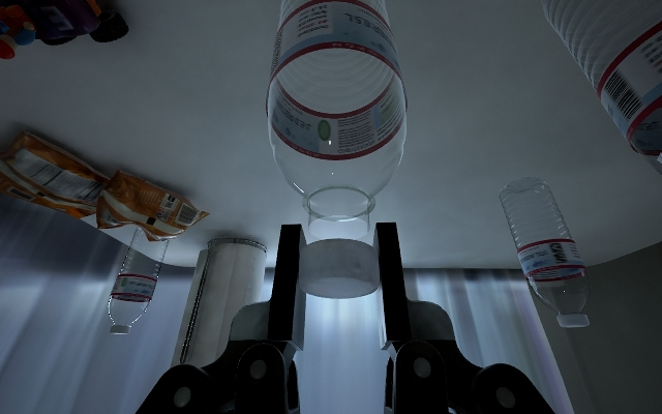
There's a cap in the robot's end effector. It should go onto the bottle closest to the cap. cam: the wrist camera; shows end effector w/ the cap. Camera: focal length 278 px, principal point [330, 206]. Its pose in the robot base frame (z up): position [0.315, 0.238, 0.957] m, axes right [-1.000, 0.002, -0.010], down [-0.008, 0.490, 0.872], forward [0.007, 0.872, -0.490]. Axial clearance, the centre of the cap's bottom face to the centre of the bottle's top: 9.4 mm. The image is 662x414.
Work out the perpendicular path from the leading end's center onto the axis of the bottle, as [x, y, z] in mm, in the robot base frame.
[-0.1, -2.0, 0.0]
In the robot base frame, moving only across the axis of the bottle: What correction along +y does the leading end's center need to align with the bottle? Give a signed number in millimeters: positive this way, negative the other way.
-2.0
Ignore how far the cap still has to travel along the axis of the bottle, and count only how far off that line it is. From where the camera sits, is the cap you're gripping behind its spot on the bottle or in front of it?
Behind
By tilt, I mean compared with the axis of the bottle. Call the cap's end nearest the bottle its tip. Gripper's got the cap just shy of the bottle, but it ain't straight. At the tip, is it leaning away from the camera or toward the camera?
Away
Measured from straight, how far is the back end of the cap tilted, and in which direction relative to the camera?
4°, toward the camera
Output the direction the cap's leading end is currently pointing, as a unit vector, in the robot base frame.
[0.00, 0.07, -1.00]
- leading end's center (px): [338, 256]
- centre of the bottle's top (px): [338, 229]
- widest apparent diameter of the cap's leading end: 81 px
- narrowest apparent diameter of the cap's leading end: 33 px
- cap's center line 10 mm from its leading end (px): [338, 283]
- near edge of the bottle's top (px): [338, 215]
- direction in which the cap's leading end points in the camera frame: [0.02, -0.83, 0.55]
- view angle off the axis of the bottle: 65°
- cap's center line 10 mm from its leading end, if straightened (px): [338, 284]
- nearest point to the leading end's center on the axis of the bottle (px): [338, 254]
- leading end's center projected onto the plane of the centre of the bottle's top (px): [338, 231]
